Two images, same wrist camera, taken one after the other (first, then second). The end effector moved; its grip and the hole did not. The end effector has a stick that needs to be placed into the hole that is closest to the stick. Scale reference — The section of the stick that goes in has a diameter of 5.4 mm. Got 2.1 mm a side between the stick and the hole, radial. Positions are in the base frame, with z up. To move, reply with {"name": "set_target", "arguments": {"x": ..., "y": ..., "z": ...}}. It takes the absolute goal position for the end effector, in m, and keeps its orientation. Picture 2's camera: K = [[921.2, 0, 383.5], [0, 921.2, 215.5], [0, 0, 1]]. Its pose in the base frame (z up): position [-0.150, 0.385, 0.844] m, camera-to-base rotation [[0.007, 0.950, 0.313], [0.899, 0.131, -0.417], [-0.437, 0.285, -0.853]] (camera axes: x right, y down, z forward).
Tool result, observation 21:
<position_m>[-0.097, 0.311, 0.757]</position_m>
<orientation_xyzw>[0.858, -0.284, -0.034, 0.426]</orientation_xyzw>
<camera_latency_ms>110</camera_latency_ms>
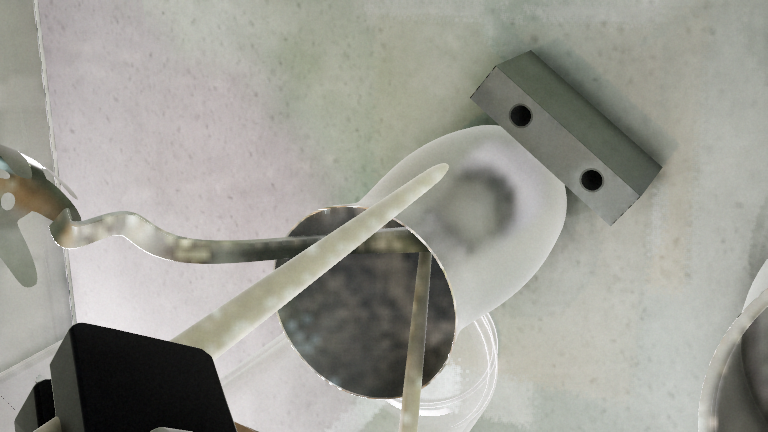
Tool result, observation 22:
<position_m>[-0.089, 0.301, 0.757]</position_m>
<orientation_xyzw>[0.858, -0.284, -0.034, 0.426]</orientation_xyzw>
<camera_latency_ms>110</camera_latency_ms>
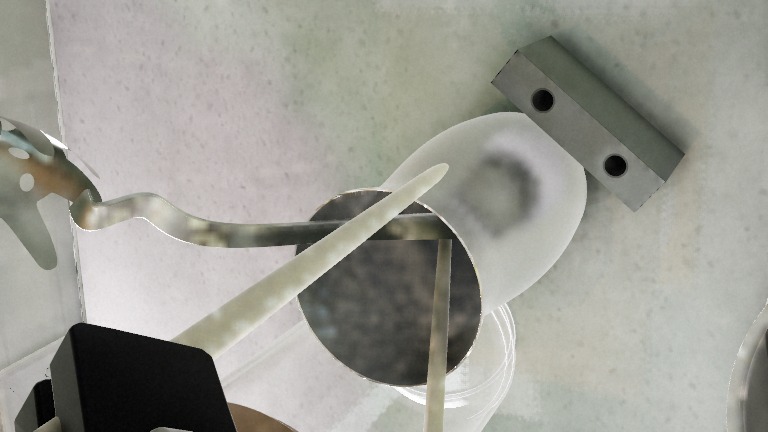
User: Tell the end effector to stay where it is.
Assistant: {"name": "set_target", "arguments": {"x": -0.089, "y": 0.301, "z": 0.757}}
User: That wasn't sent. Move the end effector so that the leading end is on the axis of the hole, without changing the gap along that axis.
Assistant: {"name": "set_target", "arguments": {"x": -0.092, "y": 0.302, "z": 0.757}}
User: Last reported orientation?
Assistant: [0.858, -0.284, -0.034, 0.426]
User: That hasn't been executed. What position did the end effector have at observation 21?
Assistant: [-0.097, 0.311, 0.757]
